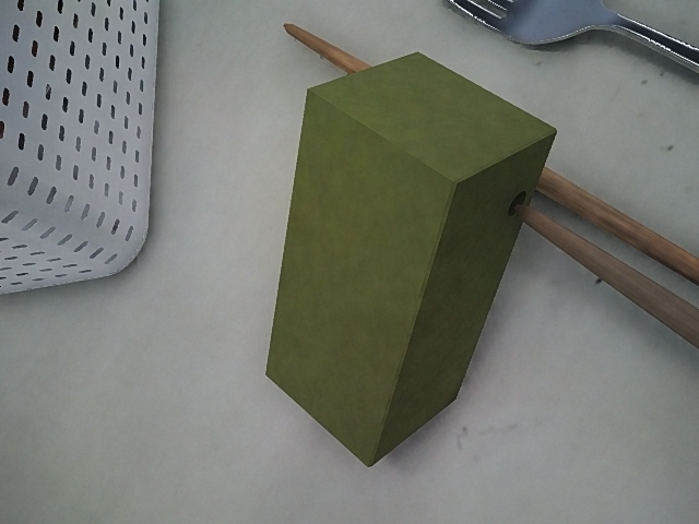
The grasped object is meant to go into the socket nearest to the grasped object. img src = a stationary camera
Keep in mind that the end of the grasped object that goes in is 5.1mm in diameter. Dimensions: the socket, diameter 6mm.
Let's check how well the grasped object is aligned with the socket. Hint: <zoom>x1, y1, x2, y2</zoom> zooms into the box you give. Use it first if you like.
<zoom>450, 160, 590, 300</zoom>
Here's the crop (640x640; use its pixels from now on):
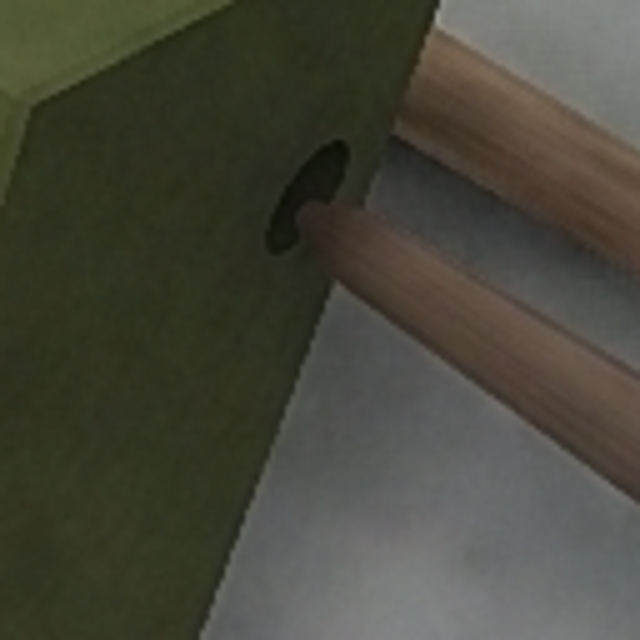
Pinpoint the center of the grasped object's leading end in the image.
[303, 212]
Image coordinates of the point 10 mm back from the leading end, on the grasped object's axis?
[476, 327]
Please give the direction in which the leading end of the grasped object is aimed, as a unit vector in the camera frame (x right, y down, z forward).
[-0.68, -0.55, 0.49]
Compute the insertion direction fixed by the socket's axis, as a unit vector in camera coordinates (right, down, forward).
[-0.71, -0.54, 0.46]
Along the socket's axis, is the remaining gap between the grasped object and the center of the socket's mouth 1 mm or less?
yes
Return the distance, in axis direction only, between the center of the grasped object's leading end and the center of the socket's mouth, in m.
0.000
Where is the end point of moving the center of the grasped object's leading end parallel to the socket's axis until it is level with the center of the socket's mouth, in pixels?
[300, 210]
